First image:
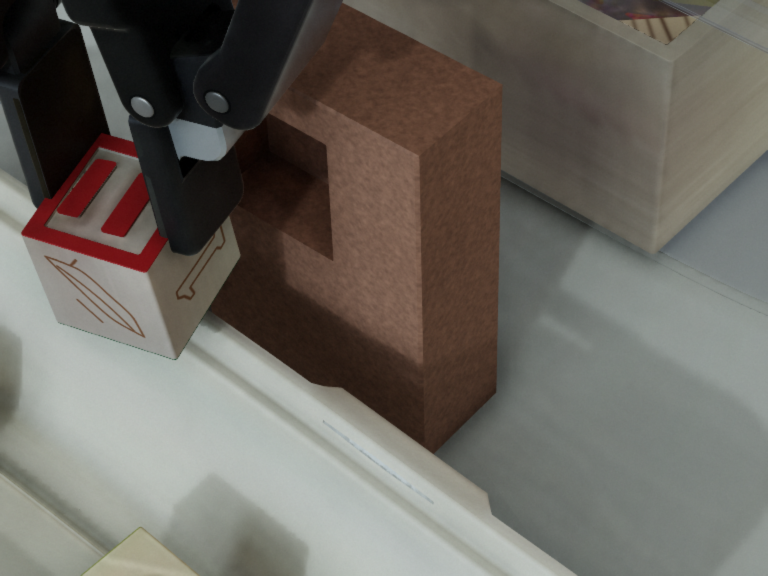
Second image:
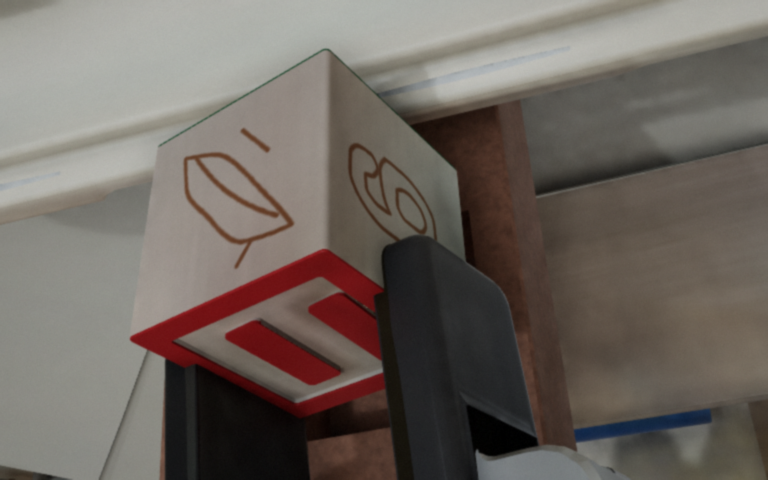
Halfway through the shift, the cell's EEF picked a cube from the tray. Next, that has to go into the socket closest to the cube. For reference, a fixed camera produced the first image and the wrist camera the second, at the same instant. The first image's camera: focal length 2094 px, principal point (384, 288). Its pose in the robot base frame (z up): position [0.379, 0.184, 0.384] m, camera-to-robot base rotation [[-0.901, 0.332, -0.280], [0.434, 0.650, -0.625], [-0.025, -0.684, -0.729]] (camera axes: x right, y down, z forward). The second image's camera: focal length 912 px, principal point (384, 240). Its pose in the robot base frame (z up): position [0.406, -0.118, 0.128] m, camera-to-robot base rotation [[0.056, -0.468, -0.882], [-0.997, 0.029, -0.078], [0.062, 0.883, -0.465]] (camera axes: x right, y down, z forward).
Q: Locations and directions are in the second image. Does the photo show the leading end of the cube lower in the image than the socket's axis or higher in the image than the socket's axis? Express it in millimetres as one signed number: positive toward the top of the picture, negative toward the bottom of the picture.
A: -4.6
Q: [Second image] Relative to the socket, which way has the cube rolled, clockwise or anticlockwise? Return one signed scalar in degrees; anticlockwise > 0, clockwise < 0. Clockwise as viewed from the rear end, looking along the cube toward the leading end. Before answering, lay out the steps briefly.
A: Across its leading end, its midline runs from (295, 327) to (467, 257)
Matched to the socket, that would run from (296, 324) to (467, 260)
So it's rolled about 2° anticlockwise
Answer: 2
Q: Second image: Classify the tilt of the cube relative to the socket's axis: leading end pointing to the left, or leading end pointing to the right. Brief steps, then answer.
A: Leading end at (376, 294)
20 mm back along its center line: (282, 228)
If it were straight, that would be at (316, 234)
The difference has a component of 37.2 px to the left
At about 7.38 px/mm, that's 37.2 / 7.38 = 5.0 mm
Its rear end leans asin(5.0 / 20) = 14° that way, so its leading end points to the right
Answer: Right
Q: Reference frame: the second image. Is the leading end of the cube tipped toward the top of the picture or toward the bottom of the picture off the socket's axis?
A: Down
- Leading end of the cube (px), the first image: (168, 193)
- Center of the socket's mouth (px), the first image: (269, 170)
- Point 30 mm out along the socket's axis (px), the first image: (174, 247)
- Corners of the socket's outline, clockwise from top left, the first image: (203, 76), (326, 145), (333, 261), (217, 193)
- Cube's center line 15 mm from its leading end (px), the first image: (134, 245)
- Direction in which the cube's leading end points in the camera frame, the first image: [0.42, -0.75, 0.52]
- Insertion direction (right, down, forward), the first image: [0.64, -0.57, 0.52]
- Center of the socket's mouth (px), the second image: (379, 325)
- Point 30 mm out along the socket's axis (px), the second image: (299, 252)
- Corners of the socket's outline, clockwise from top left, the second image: (284, 254), (468, 209), (493, 409), (286, 445)
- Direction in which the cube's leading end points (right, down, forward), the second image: [0.59, 0.45, 0.67]
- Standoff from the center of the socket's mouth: 22.5 mm
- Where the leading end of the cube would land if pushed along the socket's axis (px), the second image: (428, 345)
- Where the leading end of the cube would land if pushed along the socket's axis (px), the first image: (239, 136)
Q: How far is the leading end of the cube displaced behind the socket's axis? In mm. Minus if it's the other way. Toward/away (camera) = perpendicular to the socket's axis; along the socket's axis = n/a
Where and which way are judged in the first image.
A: 0.9
